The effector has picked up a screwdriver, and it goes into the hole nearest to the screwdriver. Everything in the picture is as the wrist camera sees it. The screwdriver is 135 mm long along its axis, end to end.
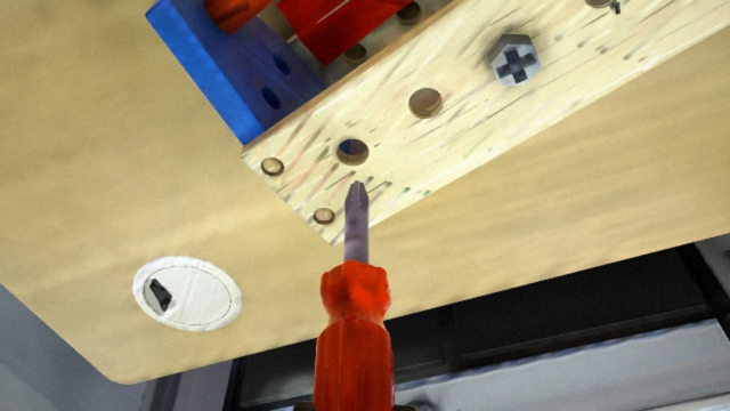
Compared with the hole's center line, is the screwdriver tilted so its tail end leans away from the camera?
yes

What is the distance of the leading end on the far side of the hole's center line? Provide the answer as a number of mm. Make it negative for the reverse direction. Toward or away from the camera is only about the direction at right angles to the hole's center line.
0.0

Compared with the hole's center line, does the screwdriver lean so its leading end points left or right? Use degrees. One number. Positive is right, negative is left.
0

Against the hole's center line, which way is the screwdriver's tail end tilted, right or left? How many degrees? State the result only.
0°
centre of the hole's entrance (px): (352, 152)
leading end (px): (357, 183)
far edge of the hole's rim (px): (352, 166)

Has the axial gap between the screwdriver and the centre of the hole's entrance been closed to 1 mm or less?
no
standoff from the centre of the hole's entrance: 23.8 mm
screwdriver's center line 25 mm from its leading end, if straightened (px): (356, 221)
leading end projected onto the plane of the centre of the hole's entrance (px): (358, 153)
